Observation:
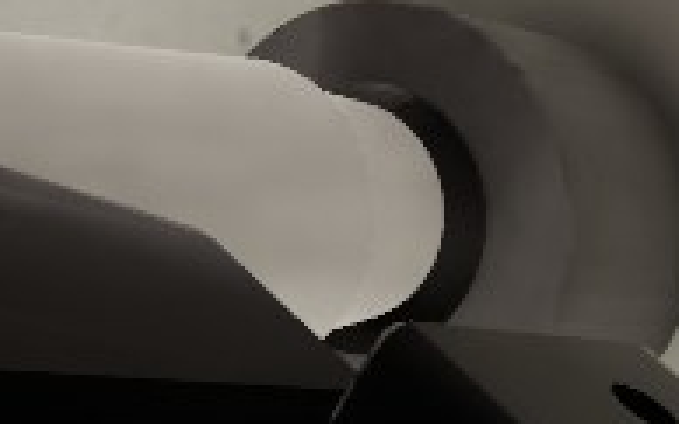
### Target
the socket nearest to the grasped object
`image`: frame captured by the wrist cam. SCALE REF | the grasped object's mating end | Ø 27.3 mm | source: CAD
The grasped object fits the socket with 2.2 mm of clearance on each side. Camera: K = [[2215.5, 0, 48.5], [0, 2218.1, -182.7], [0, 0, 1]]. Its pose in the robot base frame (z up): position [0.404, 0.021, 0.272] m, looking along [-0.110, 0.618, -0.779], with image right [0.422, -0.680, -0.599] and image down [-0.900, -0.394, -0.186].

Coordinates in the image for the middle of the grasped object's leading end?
[350, 209]
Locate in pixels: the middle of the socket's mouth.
[363, 217]
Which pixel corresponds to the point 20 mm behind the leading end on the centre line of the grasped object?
[256, 210]
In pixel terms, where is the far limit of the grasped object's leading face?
[258, 200]
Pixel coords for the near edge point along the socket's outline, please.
[486, 229]
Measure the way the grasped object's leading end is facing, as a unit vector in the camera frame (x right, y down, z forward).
[0.60, 0.13, 0.79]
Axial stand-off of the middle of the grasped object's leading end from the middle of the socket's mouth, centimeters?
1.35 cm
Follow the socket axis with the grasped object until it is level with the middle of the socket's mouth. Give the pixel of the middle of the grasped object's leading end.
[408, 215]
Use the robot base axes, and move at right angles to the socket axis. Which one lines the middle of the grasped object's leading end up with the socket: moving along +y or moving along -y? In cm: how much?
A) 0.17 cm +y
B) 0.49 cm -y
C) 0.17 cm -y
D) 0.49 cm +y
D
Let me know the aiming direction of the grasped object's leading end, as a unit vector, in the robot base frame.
[0.05, 0.03, -1.00]
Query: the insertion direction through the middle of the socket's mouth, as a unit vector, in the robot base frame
[0.00, 0.00, -1.00]
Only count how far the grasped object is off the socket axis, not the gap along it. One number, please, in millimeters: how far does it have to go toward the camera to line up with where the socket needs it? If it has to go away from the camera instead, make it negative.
-5.8 mm
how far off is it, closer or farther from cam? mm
closer, 5.8 mm
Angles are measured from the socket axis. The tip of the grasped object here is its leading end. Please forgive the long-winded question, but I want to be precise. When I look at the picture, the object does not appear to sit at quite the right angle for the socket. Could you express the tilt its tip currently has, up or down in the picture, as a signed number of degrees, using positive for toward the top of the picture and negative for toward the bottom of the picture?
+3°
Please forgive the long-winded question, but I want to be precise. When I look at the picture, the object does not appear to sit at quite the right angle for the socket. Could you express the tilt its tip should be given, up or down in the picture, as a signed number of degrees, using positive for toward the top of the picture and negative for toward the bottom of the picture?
-3°
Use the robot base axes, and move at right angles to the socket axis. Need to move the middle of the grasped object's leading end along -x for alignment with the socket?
Yes
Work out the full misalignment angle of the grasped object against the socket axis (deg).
3
